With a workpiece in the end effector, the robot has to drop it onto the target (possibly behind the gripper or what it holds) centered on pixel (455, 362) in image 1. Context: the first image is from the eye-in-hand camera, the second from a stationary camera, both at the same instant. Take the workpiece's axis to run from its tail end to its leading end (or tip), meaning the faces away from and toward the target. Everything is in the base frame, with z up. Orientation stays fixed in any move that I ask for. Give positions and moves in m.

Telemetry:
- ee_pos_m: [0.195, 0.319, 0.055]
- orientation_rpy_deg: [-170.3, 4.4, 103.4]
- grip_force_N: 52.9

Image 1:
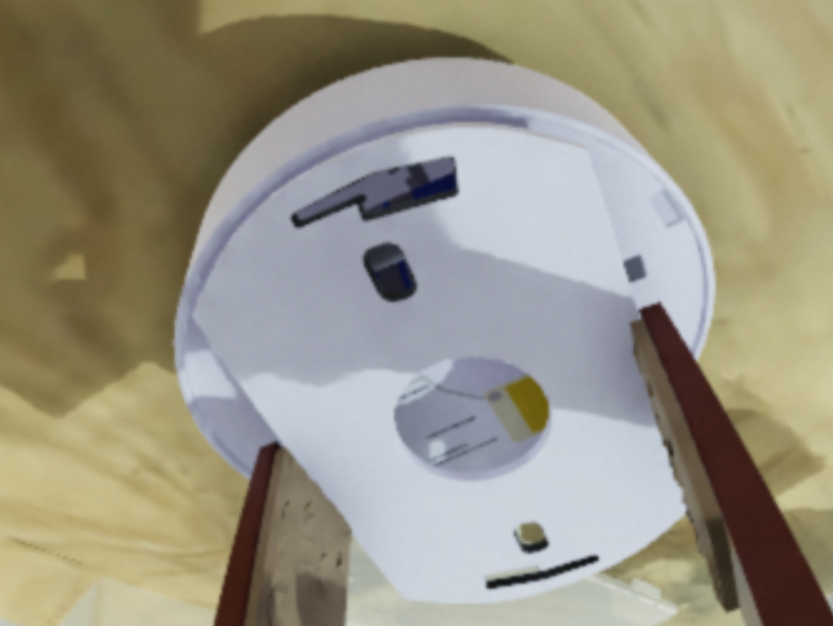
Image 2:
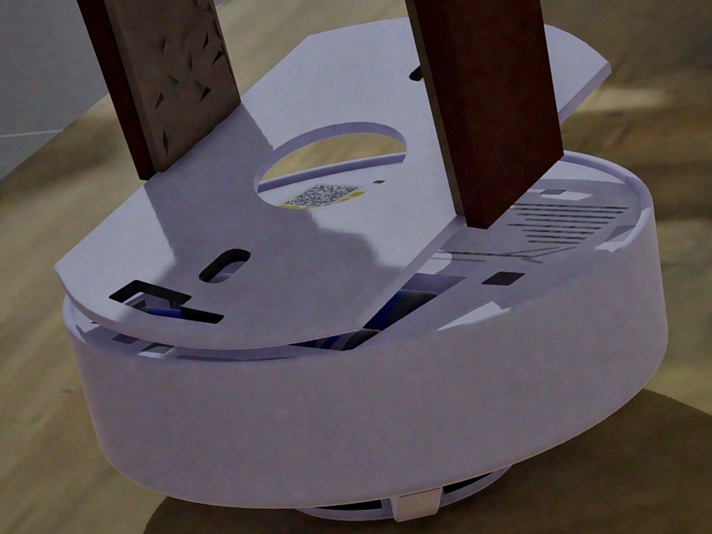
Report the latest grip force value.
52.9 N
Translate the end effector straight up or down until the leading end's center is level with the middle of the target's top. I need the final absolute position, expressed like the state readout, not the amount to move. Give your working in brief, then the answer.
Now at [0.195, 0.319, 0.055]
Move by [0.000, 0.000, -0.014]
x: 0.195 + 0.000 = 0.195
y: 0.319 + 0.000 = 0.319
z: 0.055 - 0.014 = 0.041
Final answer: [0.195, 0.319, 0.041]
